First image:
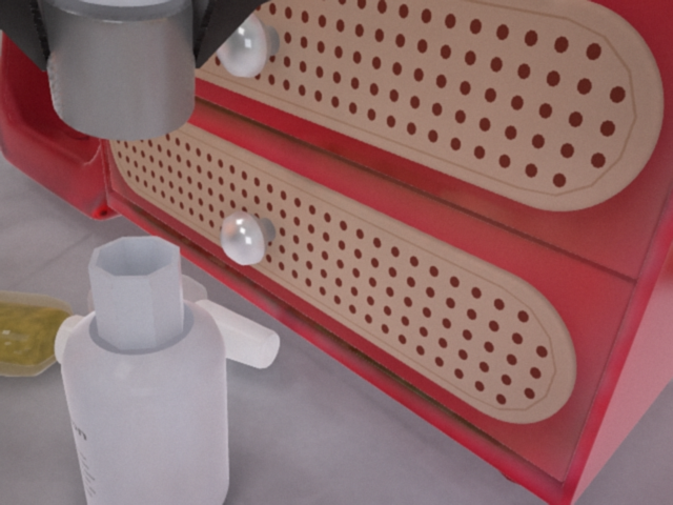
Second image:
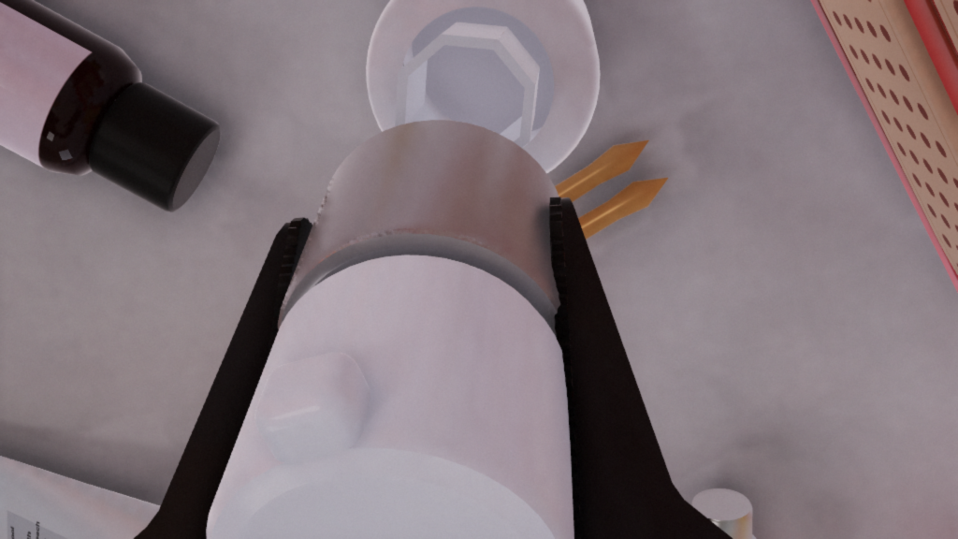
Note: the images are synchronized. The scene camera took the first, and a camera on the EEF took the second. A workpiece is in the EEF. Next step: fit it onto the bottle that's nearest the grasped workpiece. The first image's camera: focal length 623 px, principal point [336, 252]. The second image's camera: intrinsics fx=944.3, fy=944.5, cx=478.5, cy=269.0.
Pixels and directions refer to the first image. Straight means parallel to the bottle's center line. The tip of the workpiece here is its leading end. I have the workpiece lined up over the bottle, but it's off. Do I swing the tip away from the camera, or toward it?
Toward the camera.

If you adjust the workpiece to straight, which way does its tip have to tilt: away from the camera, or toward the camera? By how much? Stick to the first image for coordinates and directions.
Toward the camera, 14 degrees

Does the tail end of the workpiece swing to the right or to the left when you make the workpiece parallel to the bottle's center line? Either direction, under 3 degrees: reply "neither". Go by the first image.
neither

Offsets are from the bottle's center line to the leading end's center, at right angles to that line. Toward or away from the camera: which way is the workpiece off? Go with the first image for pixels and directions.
Toward the camera

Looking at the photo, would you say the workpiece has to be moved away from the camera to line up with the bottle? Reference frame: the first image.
Yes

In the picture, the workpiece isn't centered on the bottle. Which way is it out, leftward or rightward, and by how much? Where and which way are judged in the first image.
Rightward, 1.3 mm

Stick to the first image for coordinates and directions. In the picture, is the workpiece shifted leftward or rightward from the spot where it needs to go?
It's shifted rightward.
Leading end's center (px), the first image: [126, 105]
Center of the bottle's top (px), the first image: [135, 256]
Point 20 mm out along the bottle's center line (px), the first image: [126, 173]
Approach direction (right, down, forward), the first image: [-0.07, 0.86, 0.50]
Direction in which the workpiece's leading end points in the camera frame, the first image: [-0.16, 0.73, 0.67]
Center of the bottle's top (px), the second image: [464, 106]
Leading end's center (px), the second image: [444, 227]
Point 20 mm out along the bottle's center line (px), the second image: [446, 136]
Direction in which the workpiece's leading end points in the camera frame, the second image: [0.05, -0.54, 0.84]
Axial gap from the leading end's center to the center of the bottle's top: 36.2 mm
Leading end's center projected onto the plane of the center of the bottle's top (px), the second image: [477, 151]
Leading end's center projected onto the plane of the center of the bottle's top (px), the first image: [143, 270]
